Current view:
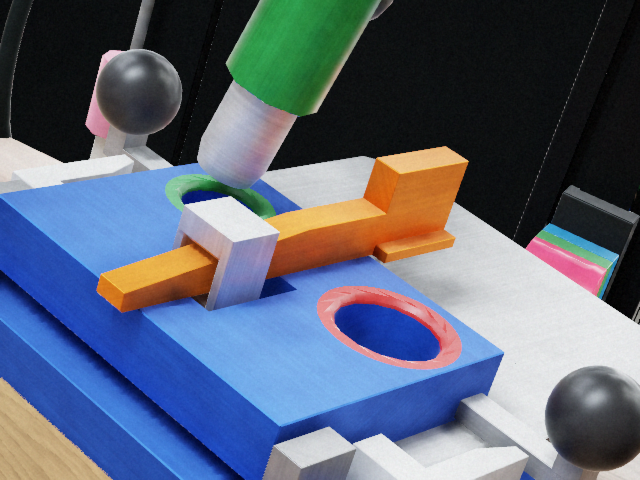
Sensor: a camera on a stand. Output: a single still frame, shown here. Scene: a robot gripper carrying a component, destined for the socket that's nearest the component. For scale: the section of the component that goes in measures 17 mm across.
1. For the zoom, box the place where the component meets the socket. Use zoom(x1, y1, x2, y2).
zoom(60, 0, 370, 310)
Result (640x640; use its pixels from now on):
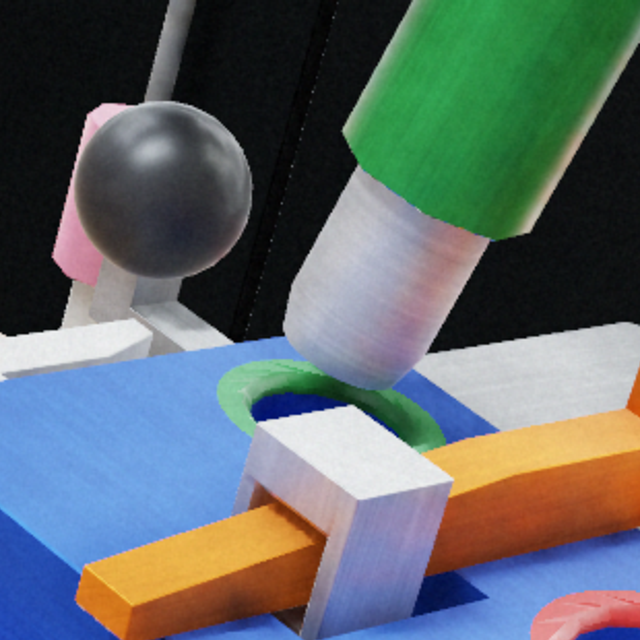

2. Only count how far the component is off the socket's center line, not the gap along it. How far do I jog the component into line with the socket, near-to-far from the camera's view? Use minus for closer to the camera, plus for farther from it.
-3.5 mm

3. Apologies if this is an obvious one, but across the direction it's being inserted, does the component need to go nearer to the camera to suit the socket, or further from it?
nearer

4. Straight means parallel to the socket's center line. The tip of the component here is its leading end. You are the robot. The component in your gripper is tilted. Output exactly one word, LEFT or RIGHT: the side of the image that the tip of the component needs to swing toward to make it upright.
RIGHT

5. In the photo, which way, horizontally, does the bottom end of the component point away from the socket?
Left

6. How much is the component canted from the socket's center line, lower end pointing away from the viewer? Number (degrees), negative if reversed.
-3
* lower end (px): [338, 355]
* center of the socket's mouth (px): [332, 417]
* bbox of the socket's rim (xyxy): [248, 374, 415, 461]
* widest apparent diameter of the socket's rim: 175 px
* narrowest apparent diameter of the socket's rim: 75 px
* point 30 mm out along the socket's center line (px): [401, 181]
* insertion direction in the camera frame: [-0.28, 0.86, 0.43]
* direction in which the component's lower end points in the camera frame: [-0.48, 0.80, 0.36]
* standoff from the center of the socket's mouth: 6.1 mm
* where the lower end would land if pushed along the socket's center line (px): [324, 401]
